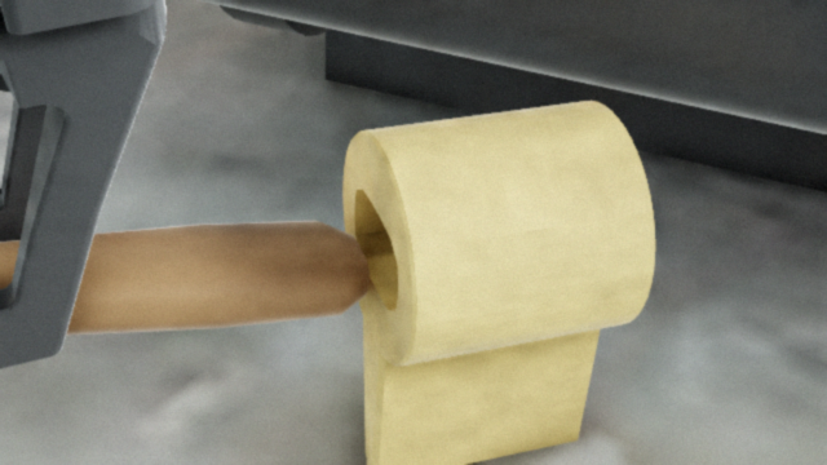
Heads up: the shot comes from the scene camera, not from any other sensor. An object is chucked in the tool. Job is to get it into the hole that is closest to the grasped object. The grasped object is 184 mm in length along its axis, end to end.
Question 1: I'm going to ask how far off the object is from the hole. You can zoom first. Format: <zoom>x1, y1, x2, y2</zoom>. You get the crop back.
<zoom>0, 5, 460, 465</zoom>
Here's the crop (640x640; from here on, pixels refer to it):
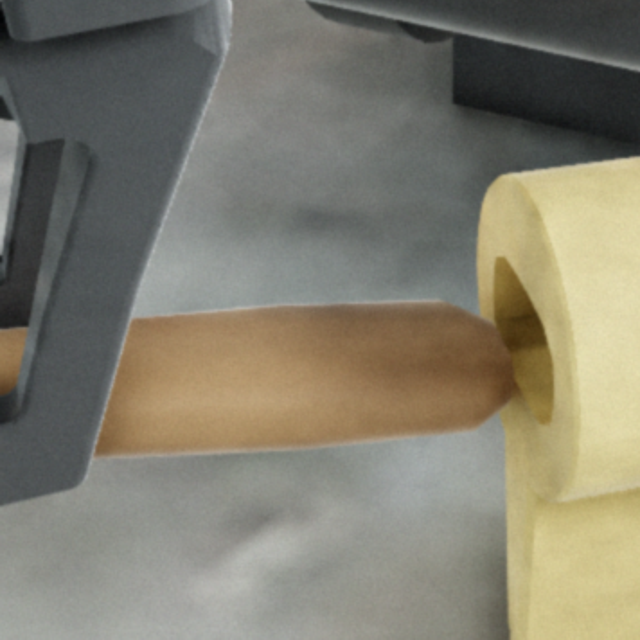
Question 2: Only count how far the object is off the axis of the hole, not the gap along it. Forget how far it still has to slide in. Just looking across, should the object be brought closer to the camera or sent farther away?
closer
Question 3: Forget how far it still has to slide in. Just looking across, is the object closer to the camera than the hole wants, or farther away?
farther away
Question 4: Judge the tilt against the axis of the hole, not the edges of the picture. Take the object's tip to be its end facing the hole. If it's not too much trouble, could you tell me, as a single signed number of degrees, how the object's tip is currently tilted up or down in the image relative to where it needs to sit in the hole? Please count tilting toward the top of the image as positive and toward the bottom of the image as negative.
-5°
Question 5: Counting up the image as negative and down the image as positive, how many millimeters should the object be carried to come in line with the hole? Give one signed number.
-2 mm
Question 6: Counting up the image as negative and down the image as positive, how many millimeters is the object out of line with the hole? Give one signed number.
+2 mm
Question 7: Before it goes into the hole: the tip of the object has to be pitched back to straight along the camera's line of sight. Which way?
Toward the lens
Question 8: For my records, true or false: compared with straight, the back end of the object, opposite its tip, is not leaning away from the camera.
True
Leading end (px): [497, 360]
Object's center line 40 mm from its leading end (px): [205, 381]
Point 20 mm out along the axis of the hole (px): [372, 363]
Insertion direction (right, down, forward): [0.95, -0.15, 0.28]
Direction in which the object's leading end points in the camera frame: [0.93, -0.06, 0.36]
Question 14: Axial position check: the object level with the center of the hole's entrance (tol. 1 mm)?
Yes
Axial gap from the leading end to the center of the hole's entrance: 1 mm
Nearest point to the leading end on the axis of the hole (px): [516, 340]
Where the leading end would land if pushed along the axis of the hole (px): [502, 360]
